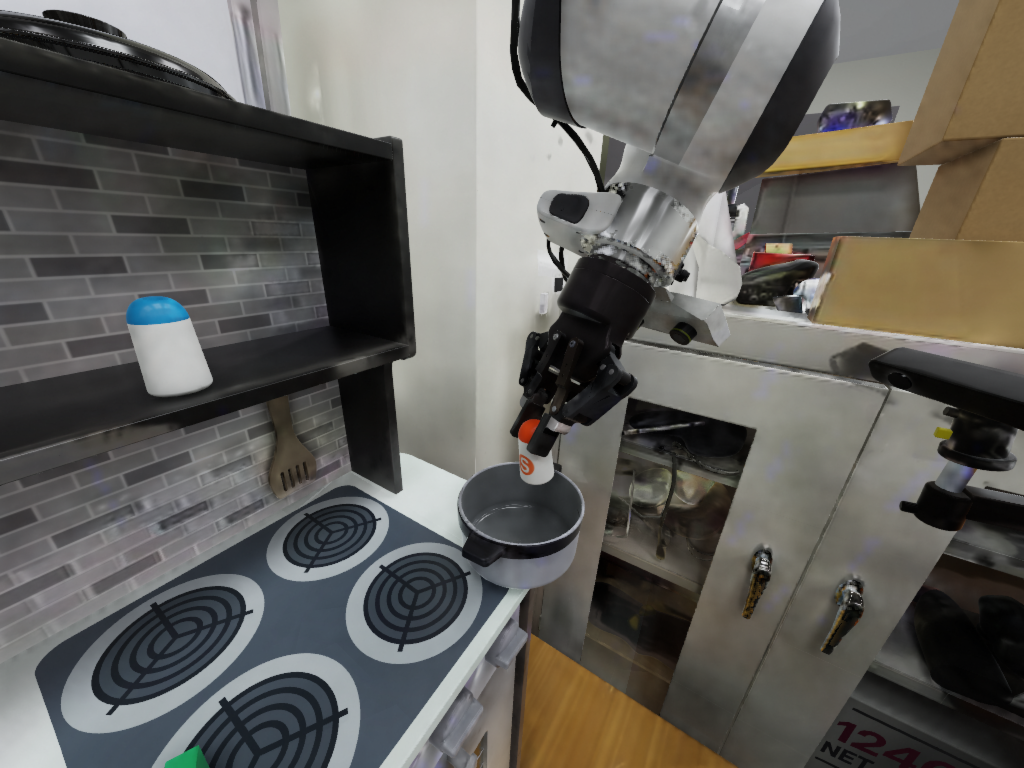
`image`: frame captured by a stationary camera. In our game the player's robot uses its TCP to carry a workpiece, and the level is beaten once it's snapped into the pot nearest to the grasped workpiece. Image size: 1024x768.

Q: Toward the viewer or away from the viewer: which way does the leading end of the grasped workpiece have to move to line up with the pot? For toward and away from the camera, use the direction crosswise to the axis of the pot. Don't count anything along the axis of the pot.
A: toward
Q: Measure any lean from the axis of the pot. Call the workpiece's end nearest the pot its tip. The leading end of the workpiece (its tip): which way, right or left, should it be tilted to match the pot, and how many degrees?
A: Left, 7°
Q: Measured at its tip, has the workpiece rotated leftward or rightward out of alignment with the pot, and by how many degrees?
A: Rightward, 7°
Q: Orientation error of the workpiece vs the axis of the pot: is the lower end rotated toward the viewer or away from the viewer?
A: away
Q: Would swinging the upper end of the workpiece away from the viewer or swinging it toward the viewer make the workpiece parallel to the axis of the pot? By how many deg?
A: away, 4°
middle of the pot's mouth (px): (521, 497)
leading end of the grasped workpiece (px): (537, 474)
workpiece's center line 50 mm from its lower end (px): (533, 431)
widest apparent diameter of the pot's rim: 121 px
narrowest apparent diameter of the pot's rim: 80 px
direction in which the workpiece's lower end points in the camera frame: [0.10, 0.90, 0.42]
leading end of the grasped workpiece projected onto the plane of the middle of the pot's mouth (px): (535, 494)
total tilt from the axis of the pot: 8°
